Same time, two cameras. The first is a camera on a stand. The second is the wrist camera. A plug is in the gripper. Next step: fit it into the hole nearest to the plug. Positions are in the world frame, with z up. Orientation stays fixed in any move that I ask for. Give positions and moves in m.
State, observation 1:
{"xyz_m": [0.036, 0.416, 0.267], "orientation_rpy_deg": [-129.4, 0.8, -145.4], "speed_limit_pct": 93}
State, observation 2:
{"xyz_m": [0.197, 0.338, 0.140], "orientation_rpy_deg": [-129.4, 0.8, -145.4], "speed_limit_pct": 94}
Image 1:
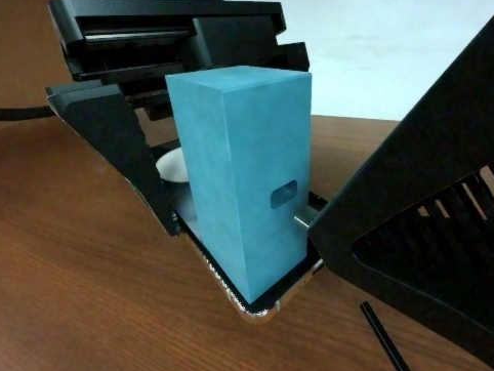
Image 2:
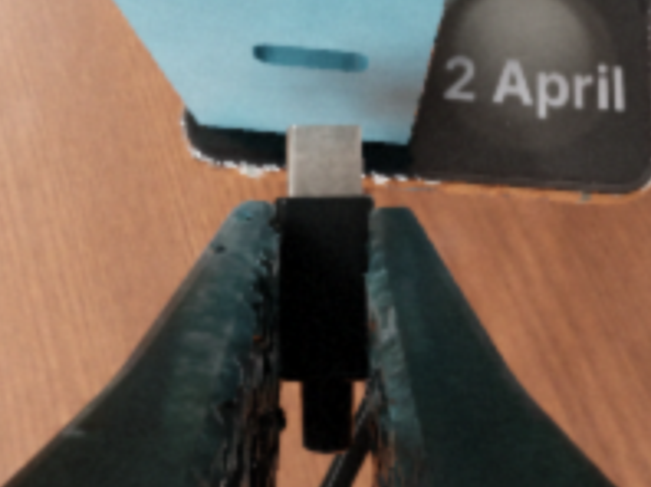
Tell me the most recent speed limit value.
94%
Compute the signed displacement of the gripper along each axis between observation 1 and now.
[0.161, -0.078, -0.127]
